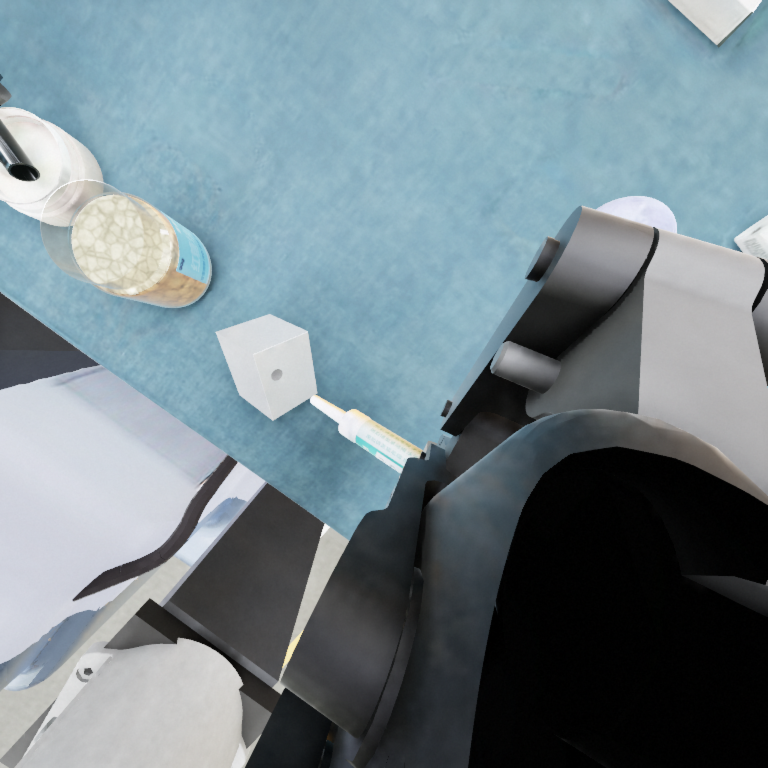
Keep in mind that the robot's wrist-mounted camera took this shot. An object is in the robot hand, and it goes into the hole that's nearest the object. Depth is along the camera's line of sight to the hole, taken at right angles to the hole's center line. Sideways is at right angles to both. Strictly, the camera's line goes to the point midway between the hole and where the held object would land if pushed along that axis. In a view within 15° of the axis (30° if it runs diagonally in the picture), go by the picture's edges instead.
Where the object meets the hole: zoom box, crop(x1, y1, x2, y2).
crop(250, 330, 370, 450)
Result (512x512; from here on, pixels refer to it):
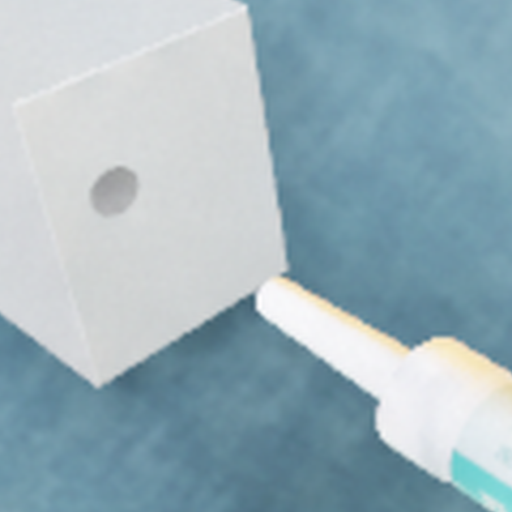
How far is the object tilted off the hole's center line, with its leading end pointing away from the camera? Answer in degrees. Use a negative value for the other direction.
1
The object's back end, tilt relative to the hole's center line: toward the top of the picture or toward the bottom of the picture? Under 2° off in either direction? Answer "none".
none
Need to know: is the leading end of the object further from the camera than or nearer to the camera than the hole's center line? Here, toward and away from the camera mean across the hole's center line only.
further
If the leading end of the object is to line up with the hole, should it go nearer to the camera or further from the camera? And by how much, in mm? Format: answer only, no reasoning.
nearer, 6.3 mm
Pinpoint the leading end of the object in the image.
[272, 295]
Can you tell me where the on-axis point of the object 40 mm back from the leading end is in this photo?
[476, 426]
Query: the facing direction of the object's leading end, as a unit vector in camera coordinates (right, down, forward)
[-0.78, -0.39, 0.50]
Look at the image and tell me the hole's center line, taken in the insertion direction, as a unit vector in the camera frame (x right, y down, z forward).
[-0.79, -0.39, 0.48]
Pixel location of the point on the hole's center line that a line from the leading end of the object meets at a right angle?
[250, 276]
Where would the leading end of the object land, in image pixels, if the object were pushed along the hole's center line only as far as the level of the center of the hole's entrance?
[139, 212]
